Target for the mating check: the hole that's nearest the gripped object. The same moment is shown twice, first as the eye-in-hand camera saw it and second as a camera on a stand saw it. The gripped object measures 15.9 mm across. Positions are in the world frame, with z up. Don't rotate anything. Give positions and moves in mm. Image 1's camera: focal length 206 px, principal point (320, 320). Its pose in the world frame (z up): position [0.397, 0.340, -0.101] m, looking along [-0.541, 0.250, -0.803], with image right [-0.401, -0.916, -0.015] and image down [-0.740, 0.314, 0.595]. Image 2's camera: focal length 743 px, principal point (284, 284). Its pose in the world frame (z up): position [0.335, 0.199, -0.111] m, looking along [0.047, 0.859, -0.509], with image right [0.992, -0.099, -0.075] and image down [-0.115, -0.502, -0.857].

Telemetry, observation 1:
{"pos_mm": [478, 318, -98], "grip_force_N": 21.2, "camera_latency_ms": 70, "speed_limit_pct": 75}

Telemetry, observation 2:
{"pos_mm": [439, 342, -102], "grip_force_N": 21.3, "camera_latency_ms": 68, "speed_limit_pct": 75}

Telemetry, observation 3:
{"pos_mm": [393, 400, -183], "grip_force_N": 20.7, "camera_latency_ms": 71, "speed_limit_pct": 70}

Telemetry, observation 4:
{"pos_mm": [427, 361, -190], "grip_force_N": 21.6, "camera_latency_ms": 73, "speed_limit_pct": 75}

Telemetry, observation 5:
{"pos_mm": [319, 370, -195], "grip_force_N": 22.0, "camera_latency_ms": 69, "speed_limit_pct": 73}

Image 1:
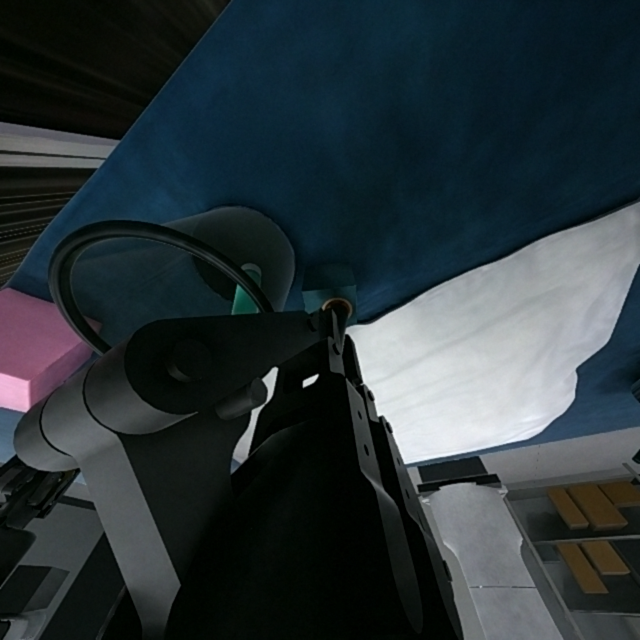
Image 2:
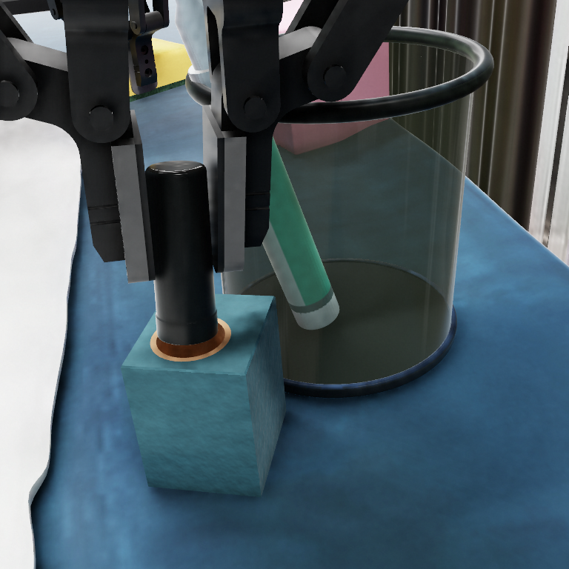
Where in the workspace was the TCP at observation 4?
[427, 361, -190]
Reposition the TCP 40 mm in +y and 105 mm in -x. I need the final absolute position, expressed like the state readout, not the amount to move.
[214, 410, -195]
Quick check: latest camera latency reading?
69 ms
